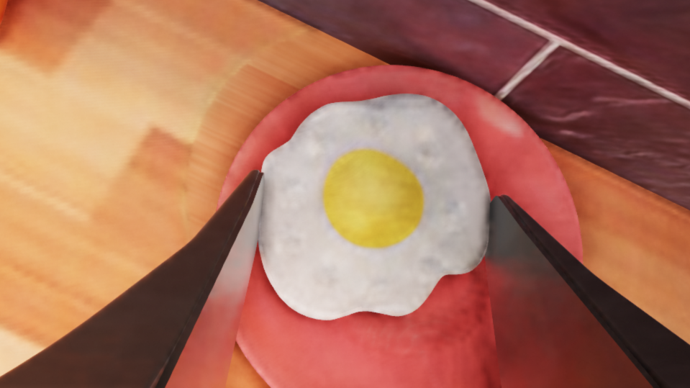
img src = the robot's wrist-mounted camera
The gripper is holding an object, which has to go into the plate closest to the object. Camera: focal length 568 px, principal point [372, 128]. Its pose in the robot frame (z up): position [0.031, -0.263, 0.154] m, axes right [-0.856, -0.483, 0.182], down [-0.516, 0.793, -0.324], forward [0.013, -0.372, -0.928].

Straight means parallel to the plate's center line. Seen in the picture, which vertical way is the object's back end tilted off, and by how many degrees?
Down, 3.8°

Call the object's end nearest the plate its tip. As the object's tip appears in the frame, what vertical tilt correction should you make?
Tip tilted down

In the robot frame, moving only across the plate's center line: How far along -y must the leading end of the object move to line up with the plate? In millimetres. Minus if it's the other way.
0

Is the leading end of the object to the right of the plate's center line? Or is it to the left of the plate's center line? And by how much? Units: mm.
12 mm left

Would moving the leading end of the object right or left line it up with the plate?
right

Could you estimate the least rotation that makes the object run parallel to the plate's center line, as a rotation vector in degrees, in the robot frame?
[5, -1, 0]

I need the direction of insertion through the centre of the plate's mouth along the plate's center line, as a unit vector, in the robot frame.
[0.00, 0.00, -1.00]
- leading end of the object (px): [372, 202]
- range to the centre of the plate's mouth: 14.8 cm

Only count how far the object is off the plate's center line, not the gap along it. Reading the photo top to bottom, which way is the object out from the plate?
Toward the top

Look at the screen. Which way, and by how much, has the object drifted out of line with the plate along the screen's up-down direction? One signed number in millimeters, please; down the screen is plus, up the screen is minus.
-7 mm
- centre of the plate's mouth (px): [412, 236]
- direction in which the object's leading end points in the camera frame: [-0.11, 0.26, 0.96]

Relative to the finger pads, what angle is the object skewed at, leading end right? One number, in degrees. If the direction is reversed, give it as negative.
0.5
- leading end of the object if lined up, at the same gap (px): [420, 232]
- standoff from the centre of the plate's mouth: 8 mm

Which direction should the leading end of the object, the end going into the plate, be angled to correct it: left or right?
left

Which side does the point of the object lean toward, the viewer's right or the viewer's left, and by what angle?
The viewer's right, 3.9°
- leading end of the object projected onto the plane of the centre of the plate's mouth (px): [366, 208]

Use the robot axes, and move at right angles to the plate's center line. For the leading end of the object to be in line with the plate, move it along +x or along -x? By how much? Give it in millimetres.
14 mm -x
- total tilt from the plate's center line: 5.4 deg
